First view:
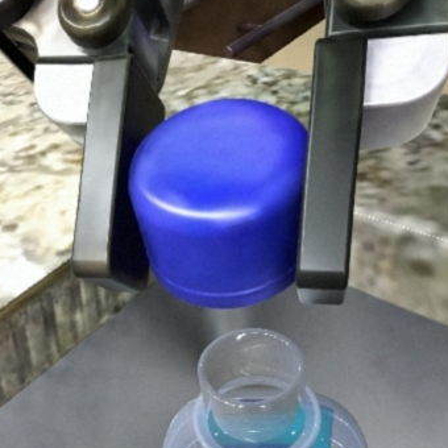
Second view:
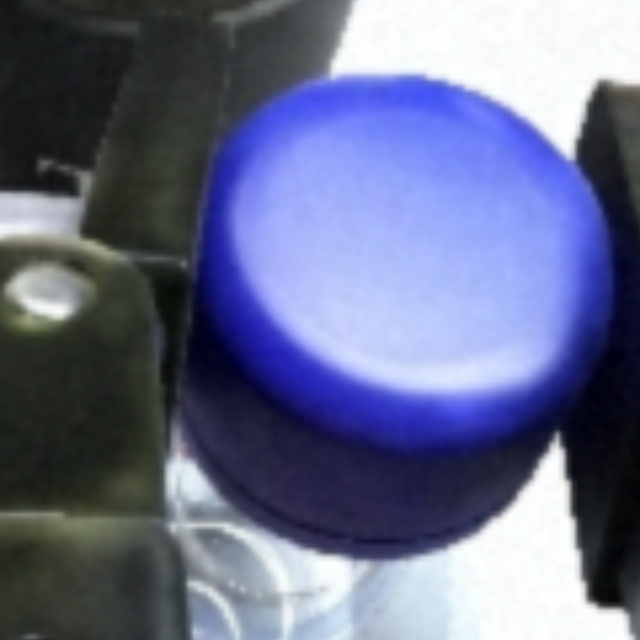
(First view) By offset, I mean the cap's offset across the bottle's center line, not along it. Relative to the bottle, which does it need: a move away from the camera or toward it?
away
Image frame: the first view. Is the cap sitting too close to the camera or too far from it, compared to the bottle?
Too close
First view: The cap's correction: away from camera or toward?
Away from the camera.
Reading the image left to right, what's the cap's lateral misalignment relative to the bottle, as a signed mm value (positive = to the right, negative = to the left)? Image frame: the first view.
-2 mm
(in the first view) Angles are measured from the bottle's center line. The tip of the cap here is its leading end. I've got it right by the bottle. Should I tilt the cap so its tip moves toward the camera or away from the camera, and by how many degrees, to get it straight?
Tip toward the camera, 12.0°
